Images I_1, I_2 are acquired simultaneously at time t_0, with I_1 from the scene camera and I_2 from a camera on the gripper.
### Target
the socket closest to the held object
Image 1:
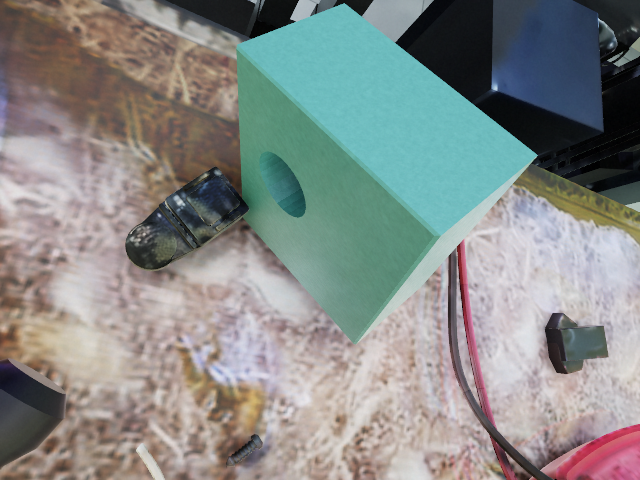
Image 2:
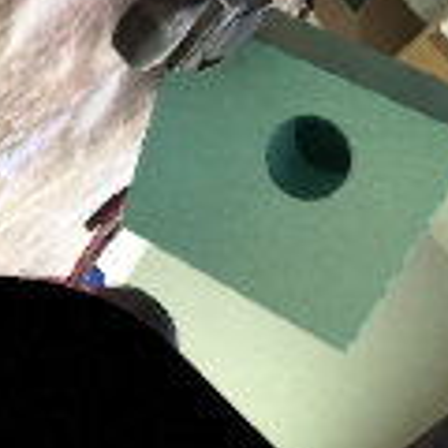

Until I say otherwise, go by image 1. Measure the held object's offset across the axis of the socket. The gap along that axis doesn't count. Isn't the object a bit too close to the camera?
Yes

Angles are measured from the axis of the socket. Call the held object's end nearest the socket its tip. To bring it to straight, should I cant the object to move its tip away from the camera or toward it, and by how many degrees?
Tip toward the camera, 7°

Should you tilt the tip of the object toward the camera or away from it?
toward

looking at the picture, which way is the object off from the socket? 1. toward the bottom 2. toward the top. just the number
1

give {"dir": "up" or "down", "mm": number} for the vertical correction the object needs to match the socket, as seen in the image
{"dir": "up", "mm": 8.2}

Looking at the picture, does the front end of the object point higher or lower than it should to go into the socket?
higher

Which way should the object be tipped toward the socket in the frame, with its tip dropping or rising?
dropping

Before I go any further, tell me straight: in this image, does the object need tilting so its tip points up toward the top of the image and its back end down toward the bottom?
No
